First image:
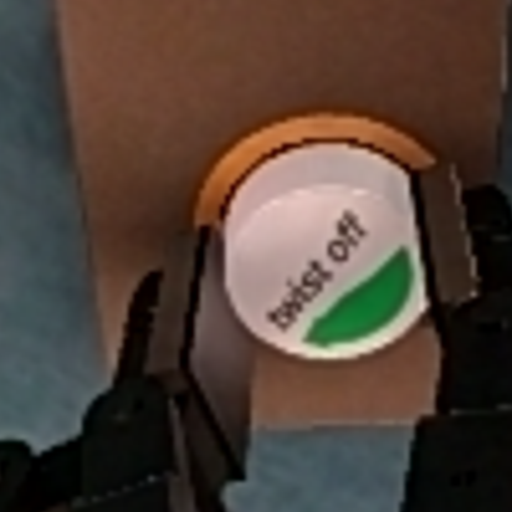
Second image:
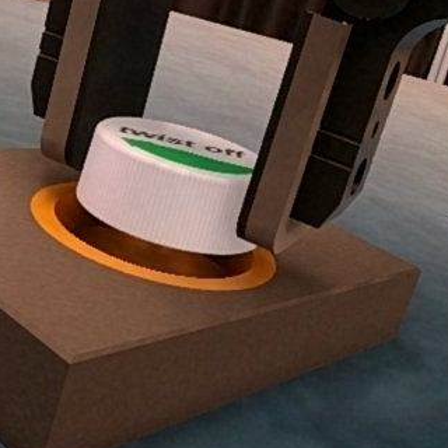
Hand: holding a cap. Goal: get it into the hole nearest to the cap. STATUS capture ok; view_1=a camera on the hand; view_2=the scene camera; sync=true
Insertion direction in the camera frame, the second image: [-0.29, 0.93, 0.22]
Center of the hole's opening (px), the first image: [327, 234]
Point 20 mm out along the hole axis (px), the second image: [188, 122]
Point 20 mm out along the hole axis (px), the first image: [330, 306]
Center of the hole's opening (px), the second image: [156, 230]
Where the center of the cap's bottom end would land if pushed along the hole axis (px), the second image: [164, 230]
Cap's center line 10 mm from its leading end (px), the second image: [185, 159]
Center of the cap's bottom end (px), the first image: [328, 234]
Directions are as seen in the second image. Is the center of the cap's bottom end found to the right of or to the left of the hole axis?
Right
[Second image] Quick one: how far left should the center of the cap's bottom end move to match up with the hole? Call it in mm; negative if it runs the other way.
1.4
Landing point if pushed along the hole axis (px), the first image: [328, 223]
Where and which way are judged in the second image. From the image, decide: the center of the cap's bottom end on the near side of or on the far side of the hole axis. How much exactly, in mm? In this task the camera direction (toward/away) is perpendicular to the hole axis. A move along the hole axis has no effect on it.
1.5 mm to the far side
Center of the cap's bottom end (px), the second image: [169, 213]
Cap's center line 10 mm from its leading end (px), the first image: [329, 269]
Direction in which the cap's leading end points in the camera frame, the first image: [-0.03, -0.56, 0.83]
